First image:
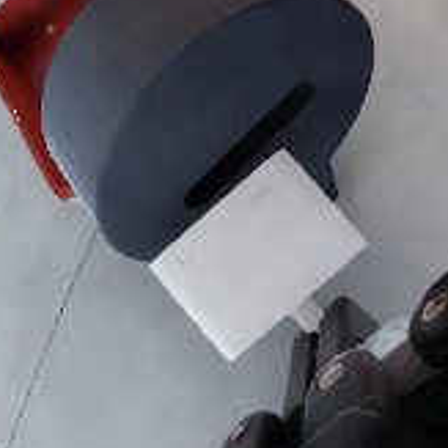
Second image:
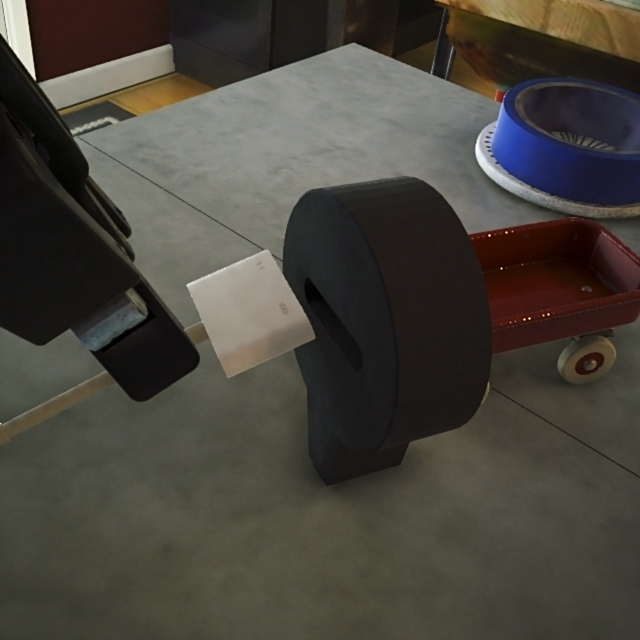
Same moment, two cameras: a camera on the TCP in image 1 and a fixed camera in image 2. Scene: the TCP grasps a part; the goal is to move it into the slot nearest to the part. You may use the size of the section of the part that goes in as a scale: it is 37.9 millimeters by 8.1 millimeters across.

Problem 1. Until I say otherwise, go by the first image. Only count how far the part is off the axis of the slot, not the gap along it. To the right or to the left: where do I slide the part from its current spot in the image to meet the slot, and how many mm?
To the right, 14.5 mm
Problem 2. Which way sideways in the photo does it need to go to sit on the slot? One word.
right
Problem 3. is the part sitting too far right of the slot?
no
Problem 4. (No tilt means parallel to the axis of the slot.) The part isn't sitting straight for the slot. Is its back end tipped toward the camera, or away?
Away
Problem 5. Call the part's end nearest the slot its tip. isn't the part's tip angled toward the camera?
yes
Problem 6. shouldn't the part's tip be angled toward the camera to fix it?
no
